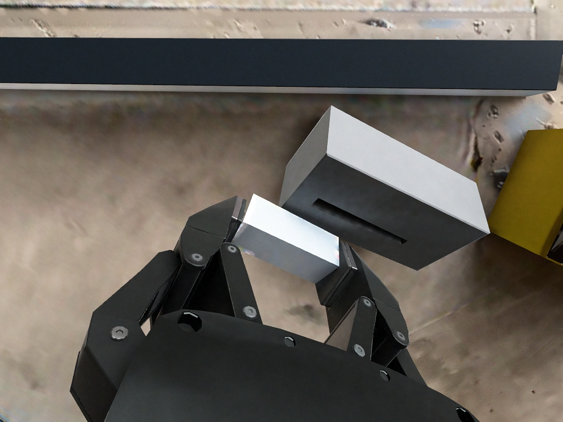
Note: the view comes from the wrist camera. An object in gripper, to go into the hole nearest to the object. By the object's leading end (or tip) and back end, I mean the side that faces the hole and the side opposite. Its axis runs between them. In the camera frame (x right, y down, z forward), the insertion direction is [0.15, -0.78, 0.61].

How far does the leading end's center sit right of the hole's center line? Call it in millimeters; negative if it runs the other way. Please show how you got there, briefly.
Leading end at [297, 216], hole at [362, 222]
Gap along the axis ≈ 3.0 mm
Pushed straight in, it lands at [297, 211]
Its miss has a component of 65.2 px left
Scale that way ≈ 2.08 px/mm
Offset = 65.2 / 2.08 = 31.3 mm
Final answer: -31.3

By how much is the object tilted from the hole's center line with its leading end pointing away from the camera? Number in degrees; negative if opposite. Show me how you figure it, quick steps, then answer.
If it were straight, the object would be seen about 53° from end-on
It's seen about 43° from end-on
Its back end leans 53 - 43 = 10° toward the camera, so its leading end points away from the camera
Final answer: 10

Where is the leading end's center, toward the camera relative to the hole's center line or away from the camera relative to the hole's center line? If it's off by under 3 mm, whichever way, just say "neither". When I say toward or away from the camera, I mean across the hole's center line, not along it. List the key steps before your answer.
Leading end at [297, 216], hole at [362, 222]
Gap along the axis ≈ 3.0 mm
Pushed straight in, it lands at [297, 211]
Its miss has a component of 6.2 px toward the camera
Scale that way ≈ 1.27 px/mm
Offset = 6.2 / 1.27 = 4.9 mm
Final answer: toward
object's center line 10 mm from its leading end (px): [294, 231]
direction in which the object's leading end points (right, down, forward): [0.15, -0.66, 0.73]
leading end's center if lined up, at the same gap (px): [362, 227]
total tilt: 9°
